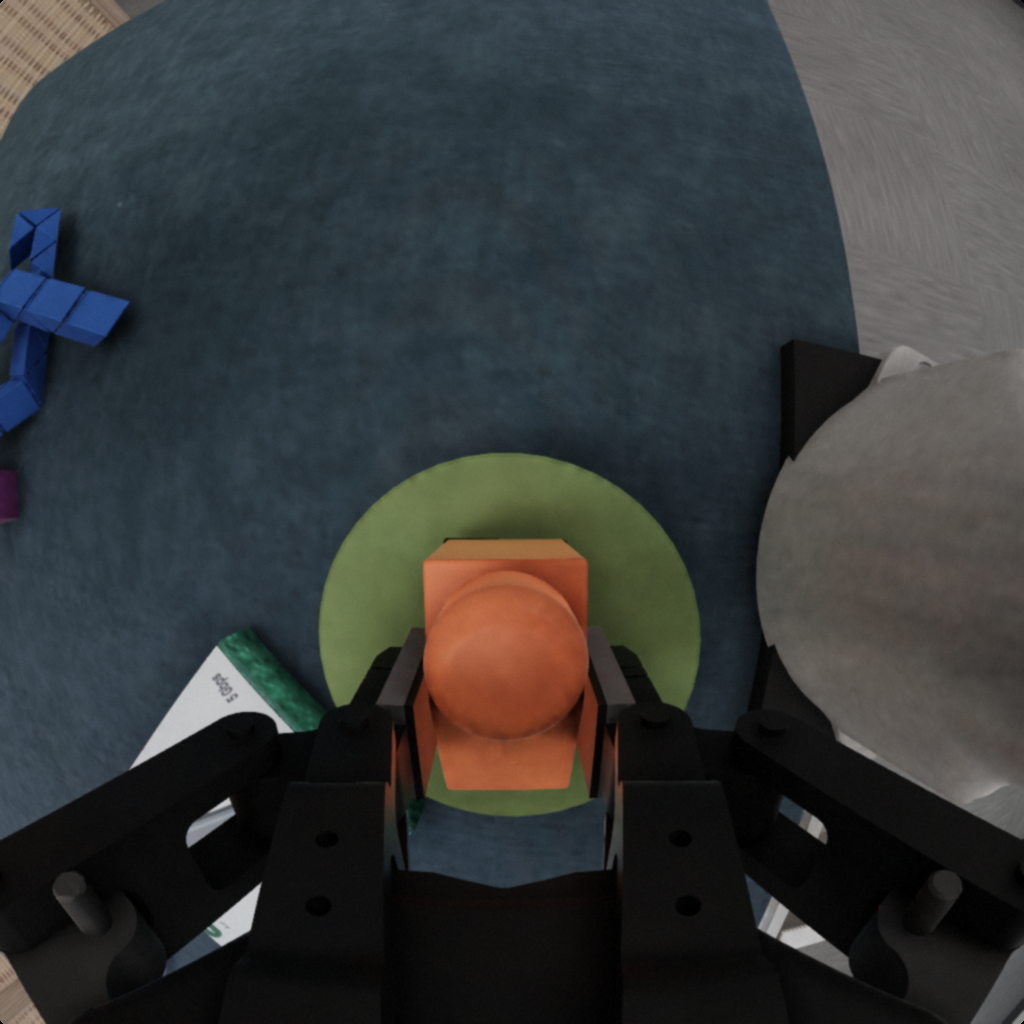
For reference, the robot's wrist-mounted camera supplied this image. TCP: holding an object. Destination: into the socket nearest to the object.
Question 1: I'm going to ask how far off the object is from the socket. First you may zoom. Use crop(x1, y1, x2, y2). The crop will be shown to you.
crop(370, 430, 810, 870)
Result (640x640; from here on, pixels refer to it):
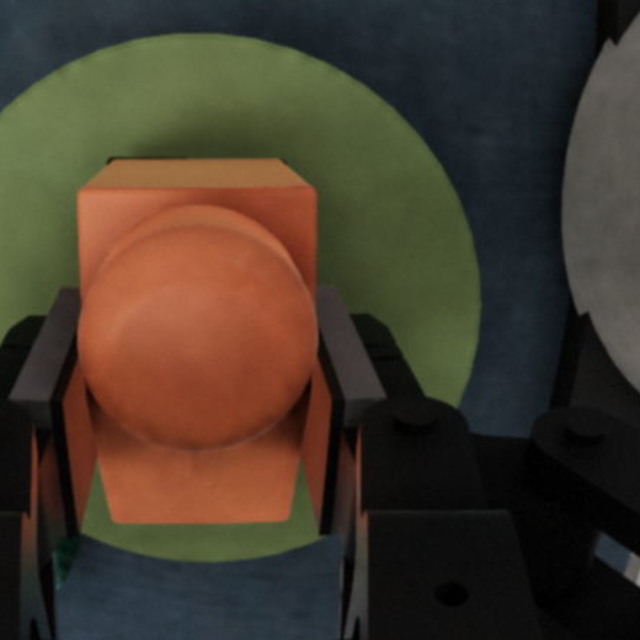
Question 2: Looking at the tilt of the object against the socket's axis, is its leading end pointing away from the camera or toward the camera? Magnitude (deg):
0.3° toward
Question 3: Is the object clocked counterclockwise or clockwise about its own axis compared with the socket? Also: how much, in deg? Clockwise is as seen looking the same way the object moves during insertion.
0.6° counterclockwise
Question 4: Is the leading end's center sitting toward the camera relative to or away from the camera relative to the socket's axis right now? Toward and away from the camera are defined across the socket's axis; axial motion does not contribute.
toward
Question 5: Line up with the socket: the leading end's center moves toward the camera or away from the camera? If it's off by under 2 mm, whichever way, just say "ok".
ok
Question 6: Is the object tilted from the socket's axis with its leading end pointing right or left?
left
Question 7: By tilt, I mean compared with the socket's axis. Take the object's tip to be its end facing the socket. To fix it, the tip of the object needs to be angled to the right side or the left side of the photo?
It needs to be angled to the right side.
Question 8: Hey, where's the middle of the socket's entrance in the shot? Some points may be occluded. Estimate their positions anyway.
[195, 328]
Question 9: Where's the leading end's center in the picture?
[199, 328]
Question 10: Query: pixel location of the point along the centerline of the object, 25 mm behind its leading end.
[197, 381]
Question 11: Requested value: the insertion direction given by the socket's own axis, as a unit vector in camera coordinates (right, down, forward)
[0.06, -0.03, 1.00]
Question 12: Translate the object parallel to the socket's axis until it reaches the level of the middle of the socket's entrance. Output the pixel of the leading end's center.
[201, 321]
